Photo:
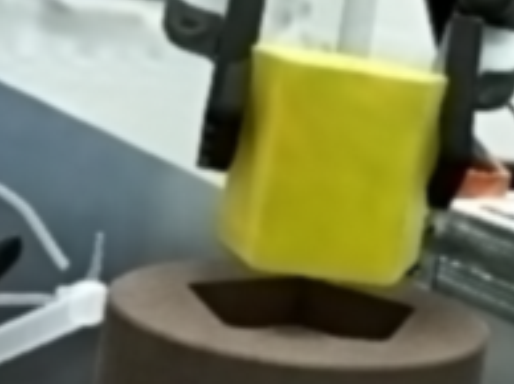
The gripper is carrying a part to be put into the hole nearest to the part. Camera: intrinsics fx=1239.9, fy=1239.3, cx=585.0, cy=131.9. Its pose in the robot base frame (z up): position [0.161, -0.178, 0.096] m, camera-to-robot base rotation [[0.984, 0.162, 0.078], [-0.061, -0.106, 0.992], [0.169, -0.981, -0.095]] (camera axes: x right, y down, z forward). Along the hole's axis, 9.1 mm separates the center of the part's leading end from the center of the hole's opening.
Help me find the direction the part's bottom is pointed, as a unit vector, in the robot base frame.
[-0.02, -0.01, -1.00]

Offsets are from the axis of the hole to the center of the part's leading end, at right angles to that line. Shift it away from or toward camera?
Toward

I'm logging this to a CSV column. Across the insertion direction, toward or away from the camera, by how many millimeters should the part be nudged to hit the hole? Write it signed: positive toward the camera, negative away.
4

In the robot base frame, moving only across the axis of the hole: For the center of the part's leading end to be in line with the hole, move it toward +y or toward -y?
-y

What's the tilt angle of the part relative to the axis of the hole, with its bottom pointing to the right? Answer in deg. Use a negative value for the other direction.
-1

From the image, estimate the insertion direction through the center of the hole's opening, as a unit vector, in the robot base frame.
[0.00, 0.00, -1.00]

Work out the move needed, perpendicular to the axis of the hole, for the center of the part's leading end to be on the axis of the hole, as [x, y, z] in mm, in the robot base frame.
[-0.9, -3.7, 0.0]

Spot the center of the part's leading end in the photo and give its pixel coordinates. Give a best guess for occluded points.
(319, 257)

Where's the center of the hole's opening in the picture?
(305, 305)

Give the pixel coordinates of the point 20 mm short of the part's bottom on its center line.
(336, 159)

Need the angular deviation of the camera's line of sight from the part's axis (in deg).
77

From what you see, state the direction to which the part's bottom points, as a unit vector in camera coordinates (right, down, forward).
[-0.18, 0.98, 0.09]

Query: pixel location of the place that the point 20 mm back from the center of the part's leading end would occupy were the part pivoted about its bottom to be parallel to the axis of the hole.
(334, 159)

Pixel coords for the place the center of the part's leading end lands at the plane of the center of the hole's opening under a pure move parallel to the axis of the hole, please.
(312, 301)

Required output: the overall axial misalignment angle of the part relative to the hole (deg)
1

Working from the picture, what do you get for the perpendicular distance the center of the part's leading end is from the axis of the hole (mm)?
4
